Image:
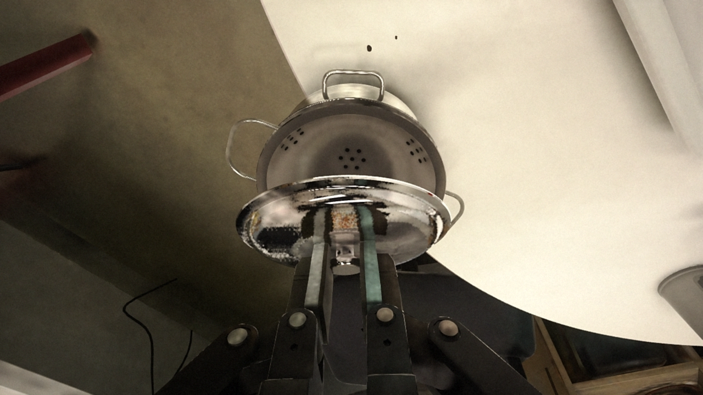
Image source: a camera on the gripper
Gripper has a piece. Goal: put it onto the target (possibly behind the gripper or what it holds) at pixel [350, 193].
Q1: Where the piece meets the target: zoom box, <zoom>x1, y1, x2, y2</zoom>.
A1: <zoom>210, 35, 570, 395</zoom>
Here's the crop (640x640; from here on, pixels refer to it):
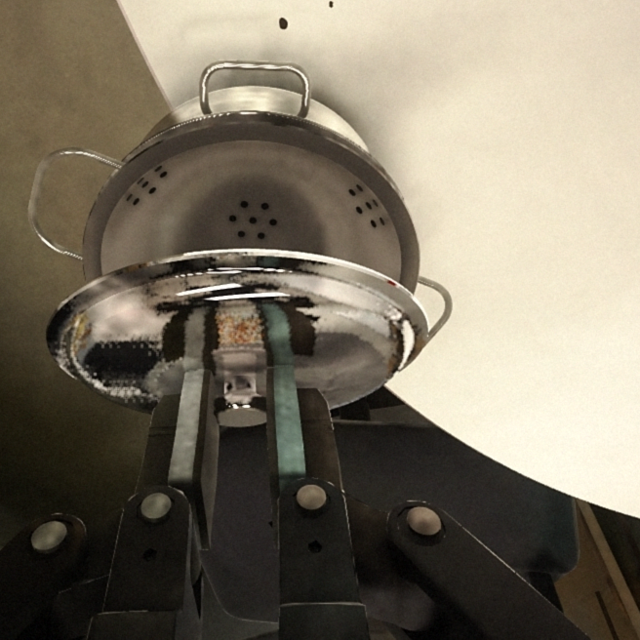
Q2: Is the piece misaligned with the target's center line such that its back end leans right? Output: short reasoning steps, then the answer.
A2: Leading end at [239, 350]
10 mm back along its center line: [240, 386]
If it were straight, that would be at [237, 378]
The difference has a component of 2.8 px right
At about 3.95 px/mm, that's 2.8 / 3.95 = 0.7 mm
Its back end leans asin(0.7 / 10) = 4° that way, so its leading end points left
Answer: yes
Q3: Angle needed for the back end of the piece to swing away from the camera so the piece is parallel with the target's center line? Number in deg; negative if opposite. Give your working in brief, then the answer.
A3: If it were straight, the piece would be seen about 45° from end-on
It's seen about 66° from end-on
Its back end leans 66 - 45 = 21° farther from the camera, so its leading end points closer to the camera
Answer: -21
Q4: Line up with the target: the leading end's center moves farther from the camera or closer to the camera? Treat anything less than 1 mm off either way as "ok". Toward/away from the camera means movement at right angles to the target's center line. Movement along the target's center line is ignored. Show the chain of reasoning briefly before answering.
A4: Leading end at [239, 350], target at [250, 281]
Gap along the axis ≈ 28.7 mm
Pushed straight on, it lands at [243, 282]
Its miss has a component of 1.7 px farther from the camera
Scale that way ≈ 2.59 px/mm
Offset = 1.7 / 2.59 = 0.7 mm
Answer: ok
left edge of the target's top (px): [82, 272]
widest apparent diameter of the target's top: 340 px
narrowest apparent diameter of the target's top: 269 px
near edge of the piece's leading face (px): [249, 248]
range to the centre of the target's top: 17.8 cm
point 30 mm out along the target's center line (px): [247, 352]
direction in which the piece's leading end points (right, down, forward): [-0.03, -0.87, 0.49]
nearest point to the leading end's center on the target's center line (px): [247, 348]
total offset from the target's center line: 2.2 mm
